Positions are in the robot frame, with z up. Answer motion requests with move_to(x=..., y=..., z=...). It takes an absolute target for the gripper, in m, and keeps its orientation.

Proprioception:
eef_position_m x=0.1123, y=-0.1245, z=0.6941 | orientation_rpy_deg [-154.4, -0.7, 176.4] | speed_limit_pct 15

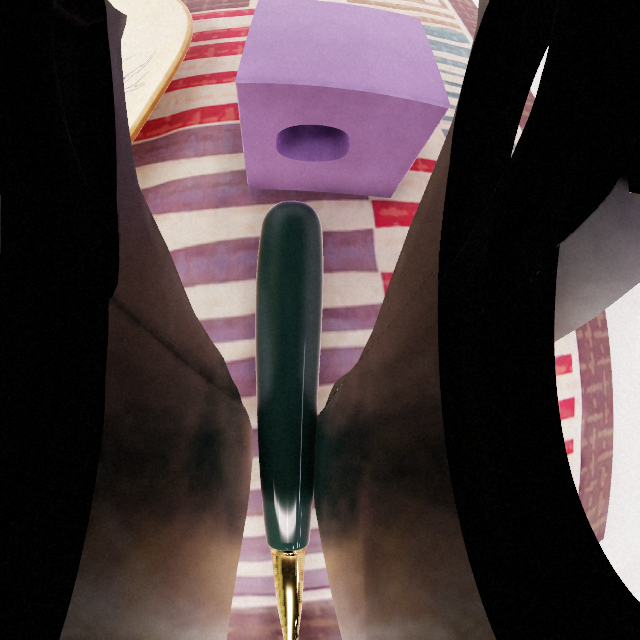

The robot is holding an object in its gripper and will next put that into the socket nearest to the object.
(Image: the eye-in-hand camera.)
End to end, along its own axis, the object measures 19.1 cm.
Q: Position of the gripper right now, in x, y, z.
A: x=0.1123, y=-0.1245, z=0.6941
